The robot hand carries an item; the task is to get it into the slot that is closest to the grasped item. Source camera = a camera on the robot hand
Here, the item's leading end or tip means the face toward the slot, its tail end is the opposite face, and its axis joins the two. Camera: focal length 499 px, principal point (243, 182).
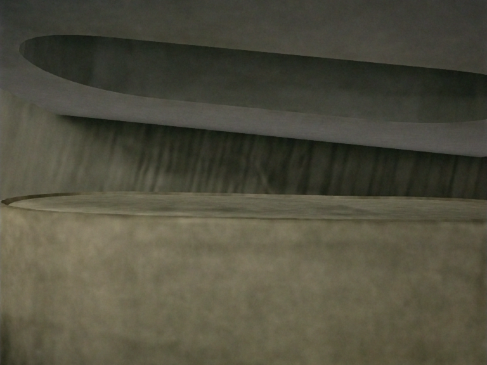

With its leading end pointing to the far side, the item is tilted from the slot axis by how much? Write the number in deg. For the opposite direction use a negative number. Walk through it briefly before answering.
Leading end at (272, 200)
20 mm back along its center line: (270, 346)
If it were straight, that would be at (257, 349)
The difference has a component of 4.1 px to the far side
At about 2.07 px/mm, that's 4.1 / 2.07 = 2.0 mm
Its tail end leans asin(2.0 / 20) = 6° that way, so its leading end points to the near side
Final answer: -6
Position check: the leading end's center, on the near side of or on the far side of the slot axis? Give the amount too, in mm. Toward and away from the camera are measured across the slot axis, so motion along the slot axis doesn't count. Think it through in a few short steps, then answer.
Leading end at (272, 200), slot at (271, 87)
Gap along the axis ≈ 17.2 mm
Pushed straight in, it lands at (285, 75)
Its miss has a component of 13.0 px to the near side
Scale that way ≈ 1.75 px/mm
Offset = 13.0 / 1.75 = 7.4 mm
Final answer: near side, 7.4 mm
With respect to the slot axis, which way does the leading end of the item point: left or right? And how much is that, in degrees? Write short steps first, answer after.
Leading end at (272, 200)
20 mm back along its center line: (270, 346)
If it were straight, that would be at (257, 349)
The difference has a component of 12.9 px right
At about 7.41 px/mm, that's 12.9 / 7.41 = 1.7 mm
Its tail end leans asin(1.7 / 20) = 5° that way, so its leading end points left
Final answer: left, 5°
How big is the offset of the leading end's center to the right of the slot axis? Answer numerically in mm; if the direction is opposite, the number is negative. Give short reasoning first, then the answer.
Leading end at (272, 200), slot at (271, 87)
Gap along the axis ≈ 17.2 mm
Pushed straight in, it lands at (285, 75)
Its miss has a component of 13.0 px right
Scale that way ≈ 6.93 px/mm
Offset = 13.0 / 6.93 = 1.9 mm
Final answer: 1.9
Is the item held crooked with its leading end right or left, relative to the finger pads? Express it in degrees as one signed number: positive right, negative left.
0
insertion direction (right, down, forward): [0.11, -0.99, 0.05]
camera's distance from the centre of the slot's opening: 7.7 cm
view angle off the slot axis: 76°
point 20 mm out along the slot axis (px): (257, 218)
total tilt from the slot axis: 8°
